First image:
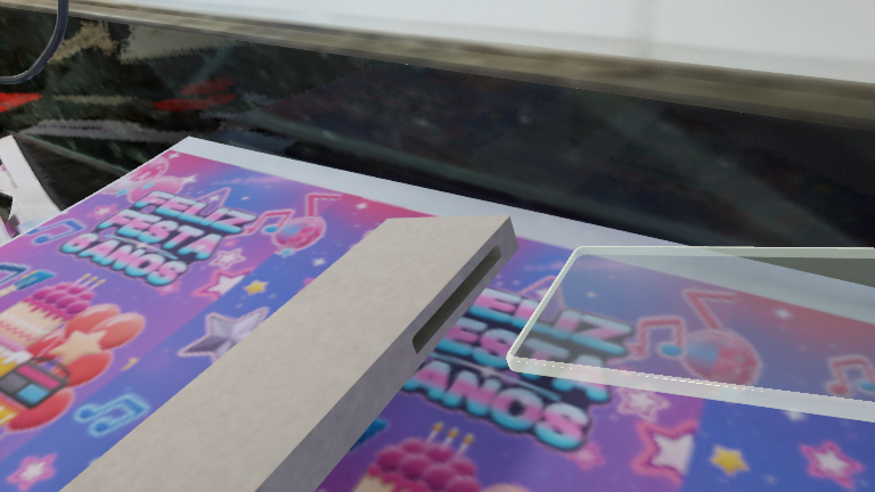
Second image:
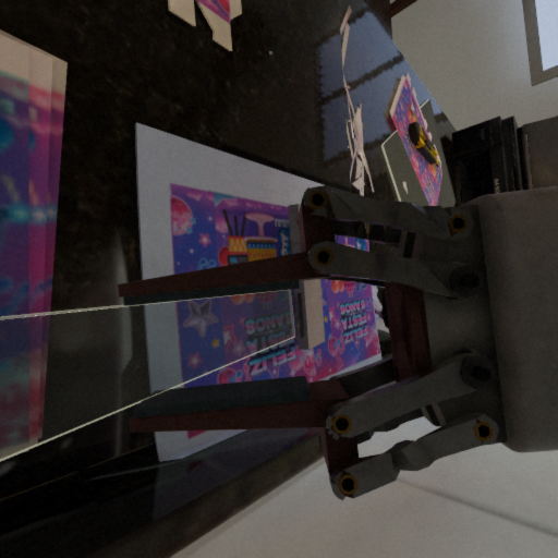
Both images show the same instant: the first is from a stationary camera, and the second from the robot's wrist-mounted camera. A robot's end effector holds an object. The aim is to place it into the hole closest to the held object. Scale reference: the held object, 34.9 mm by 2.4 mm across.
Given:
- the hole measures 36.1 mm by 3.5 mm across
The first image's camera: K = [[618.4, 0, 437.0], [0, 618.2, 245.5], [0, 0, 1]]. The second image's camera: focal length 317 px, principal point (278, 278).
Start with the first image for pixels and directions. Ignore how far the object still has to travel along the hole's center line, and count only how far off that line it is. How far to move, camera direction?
5.1 mm away from the camera.
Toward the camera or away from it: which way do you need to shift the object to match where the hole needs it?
Away
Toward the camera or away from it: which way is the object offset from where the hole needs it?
Toward
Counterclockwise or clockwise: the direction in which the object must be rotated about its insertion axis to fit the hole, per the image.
clockwise
